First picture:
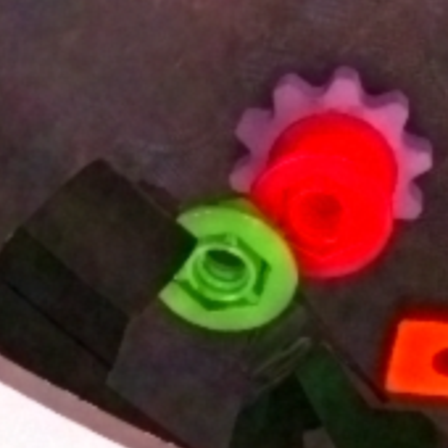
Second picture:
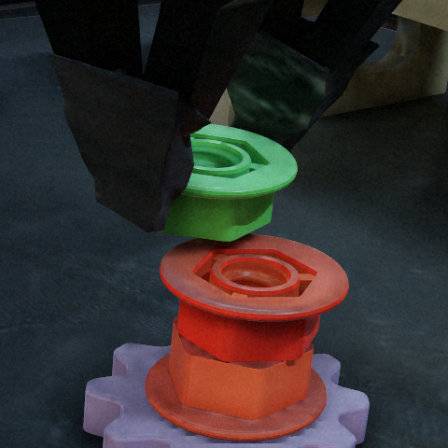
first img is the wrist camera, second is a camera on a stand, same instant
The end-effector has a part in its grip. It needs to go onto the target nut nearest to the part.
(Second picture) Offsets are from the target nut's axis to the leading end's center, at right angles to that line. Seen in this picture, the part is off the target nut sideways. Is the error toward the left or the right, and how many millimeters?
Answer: Toward the left, 11.1 mm
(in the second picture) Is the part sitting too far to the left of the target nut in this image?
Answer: Yes
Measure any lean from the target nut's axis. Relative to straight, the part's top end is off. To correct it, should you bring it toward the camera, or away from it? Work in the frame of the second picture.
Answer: away
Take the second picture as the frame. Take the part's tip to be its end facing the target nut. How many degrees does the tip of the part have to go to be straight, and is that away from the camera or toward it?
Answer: 2°, toward the camera
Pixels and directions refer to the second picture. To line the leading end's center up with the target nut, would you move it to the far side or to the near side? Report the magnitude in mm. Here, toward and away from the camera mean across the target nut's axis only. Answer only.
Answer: Near side, 18.7 mm
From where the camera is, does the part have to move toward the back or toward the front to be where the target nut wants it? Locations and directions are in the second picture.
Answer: front
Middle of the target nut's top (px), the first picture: (318, 218)
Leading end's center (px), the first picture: (230, 243)
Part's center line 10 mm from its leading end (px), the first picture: (222, 267)
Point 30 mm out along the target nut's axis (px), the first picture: (299, 296)
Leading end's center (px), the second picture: (203, 212)
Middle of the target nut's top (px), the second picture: (256, 268)
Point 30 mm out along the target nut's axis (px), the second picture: (273, 114)
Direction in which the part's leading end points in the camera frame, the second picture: [-0.17, 0.90, 0.40]
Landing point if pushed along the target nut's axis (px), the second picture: (201, 224)
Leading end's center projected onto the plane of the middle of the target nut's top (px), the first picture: (232, 238)
